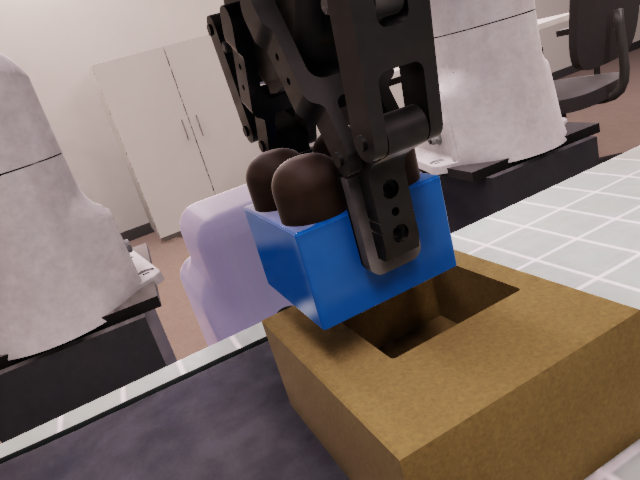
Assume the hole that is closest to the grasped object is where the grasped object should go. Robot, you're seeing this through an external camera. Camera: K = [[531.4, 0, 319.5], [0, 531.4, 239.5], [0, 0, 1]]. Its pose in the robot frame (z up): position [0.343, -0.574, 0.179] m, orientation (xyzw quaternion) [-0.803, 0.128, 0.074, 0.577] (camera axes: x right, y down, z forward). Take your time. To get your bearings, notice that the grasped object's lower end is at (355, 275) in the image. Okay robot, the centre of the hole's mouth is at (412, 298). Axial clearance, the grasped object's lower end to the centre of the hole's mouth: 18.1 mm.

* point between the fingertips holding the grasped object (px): (349, 239)
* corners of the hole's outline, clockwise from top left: (319, 306), (427, 255), (521, 289), (392, 359)
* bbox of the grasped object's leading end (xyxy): [267, 234, 458, 331]
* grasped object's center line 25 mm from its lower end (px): (341, 222)
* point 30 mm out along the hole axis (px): (397, 236)
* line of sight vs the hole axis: 62.5 degrees
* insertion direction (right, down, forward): [0.27, 0.91, 0.32]
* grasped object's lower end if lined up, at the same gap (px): (403, 261)
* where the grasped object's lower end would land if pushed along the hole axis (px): (365, 311)
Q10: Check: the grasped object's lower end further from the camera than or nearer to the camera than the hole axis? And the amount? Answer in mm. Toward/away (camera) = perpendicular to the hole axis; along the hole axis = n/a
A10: 1 mm nearer
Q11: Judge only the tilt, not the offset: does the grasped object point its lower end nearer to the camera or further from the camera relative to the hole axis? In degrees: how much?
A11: 0.7 degrees further
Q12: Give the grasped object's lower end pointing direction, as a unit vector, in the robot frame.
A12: [-0.01, 0.01, -1.00]
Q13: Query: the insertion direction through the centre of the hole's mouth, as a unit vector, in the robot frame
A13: [0.00, 0.00, -1.00]
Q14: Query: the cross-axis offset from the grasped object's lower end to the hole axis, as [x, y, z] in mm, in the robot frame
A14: [21.3, -1.5, 0.0]
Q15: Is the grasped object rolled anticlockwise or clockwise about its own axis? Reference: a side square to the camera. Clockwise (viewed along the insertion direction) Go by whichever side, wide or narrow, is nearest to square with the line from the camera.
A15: anticlockwise
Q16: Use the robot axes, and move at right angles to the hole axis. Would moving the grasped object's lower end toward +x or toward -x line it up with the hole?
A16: +x
